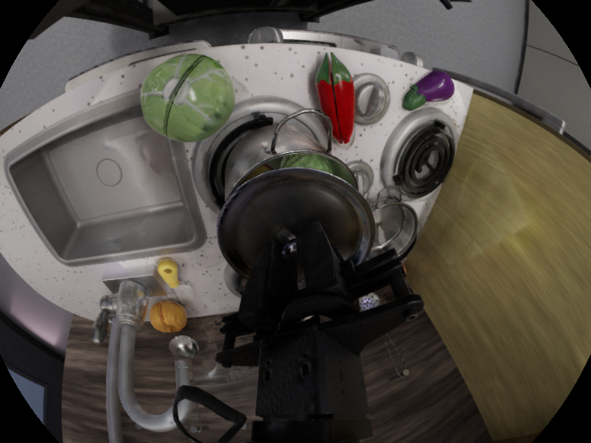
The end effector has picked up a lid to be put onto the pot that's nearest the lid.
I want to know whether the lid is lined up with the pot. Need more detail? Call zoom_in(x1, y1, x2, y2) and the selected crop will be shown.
zoom_in(170, 90, 400, 320)
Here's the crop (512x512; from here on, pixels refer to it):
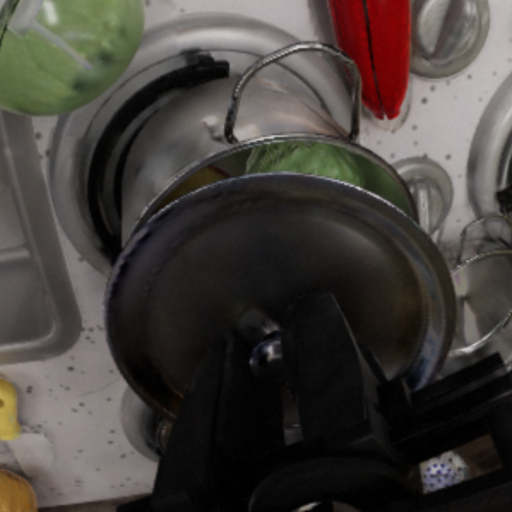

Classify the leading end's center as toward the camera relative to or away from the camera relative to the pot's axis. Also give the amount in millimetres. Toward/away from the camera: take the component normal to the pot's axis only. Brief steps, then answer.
Leading end at (280, 331), pot at (279, 283)
Gap along the axis ≈ 13.9 mm
Pushed straight on, it lands at (267, 298)
Its miss has a component of 9.7 px away from the camera
Scale that way ≈ 2.46 px/mm
Offset = 9.7 / 2.46 = 3.9 mm
Final answer: 3.9 mm away

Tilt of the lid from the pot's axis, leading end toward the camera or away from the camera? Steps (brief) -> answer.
Leading end at (280, 331)
10 mm back along its center line: (280, 355)
If it were straight, that would be at (290, 357)
The difference has a component of 4.5 px toward the camera
At about 2.38 px/mm, that's 4.5 / 2.38 = 1.9 mm
Its back end leans asin(1.9 / 10) = 11° that way, so its leading end points away from the camera
Final answer: Away

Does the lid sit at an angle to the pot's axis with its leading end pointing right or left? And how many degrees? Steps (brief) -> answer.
Leading end at (280, 331)
10 mm back along its center line: (280, 355)
If it were straight, that would be at (290, 357)
The difference has a component of 8.4 px left
At about 3.8 px/mm, that's 8.4 / 3.8 = 2.2 mm
Its back end leans asin(2.2 / 10) = 13° that way, so its leading end points right
Final answer: 13° right

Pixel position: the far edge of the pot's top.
(314, 371)

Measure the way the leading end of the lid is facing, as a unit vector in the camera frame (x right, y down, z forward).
[0.00, -0.57, 0.82]
